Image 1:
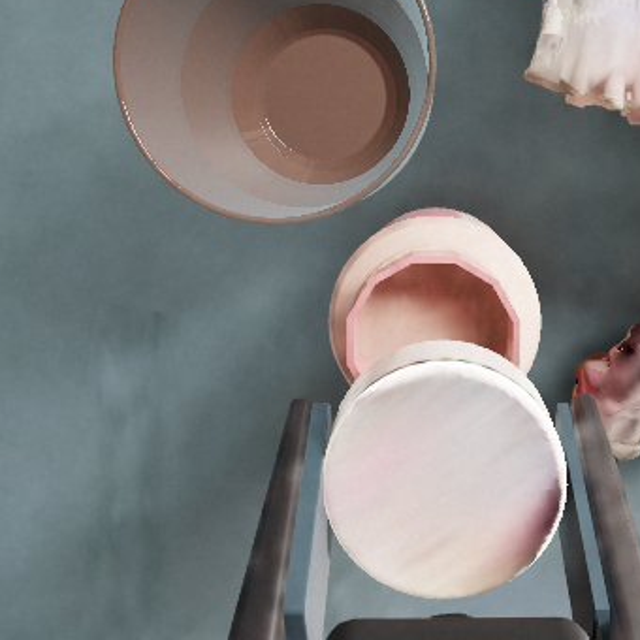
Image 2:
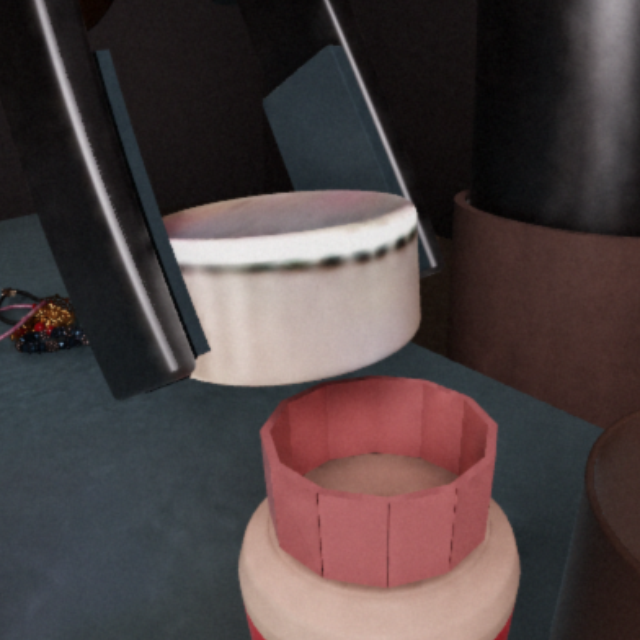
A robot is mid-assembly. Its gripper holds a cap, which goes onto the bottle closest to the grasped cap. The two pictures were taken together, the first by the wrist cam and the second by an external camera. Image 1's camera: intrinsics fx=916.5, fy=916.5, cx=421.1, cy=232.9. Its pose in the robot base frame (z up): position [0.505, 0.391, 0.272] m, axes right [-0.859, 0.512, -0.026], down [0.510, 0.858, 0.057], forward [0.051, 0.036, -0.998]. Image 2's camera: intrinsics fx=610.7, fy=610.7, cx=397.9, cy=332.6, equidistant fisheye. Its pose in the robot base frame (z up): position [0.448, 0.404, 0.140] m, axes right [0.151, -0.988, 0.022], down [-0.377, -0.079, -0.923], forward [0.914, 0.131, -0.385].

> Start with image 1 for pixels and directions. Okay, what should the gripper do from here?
Swing the cap's rear end 4.0° up in the image, pivoting on its leading end. Move the cap 2 mm left and 17 mm up in the image. Then push it straight on.
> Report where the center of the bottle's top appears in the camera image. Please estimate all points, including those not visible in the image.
[433, 342]
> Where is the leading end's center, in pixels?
[442, 445]
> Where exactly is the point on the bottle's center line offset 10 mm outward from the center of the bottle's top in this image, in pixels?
[433, 351]
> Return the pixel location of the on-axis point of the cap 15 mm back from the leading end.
[444, 477]
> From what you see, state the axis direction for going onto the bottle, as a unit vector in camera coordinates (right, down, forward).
[0.03, -0.06, 1.00]
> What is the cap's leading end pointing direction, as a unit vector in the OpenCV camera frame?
[0.00, -0.13, 0.99]
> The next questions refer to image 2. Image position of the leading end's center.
[288, 331]
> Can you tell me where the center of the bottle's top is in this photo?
[379, 428]
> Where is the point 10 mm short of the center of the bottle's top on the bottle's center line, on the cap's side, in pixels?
[380, 367]
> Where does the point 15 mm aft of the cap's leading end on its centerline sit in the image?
[278, 236]
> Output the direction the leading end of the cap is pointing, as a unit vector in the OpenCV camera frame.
[0.05, 0.93, 0.36]
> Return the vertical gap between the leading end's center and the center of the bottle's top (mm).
11 mm
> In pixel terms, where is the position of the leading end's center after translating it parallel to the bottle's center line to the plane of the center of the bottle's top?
[291, 394]
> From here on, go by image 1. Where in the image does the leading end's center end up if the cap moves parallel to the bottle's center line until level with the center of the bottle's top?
[442, 429]
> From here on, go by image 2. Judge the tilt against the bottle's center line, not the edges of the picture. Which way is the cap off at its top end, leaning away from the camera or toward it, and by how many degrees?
Away from the camera, 2.0°
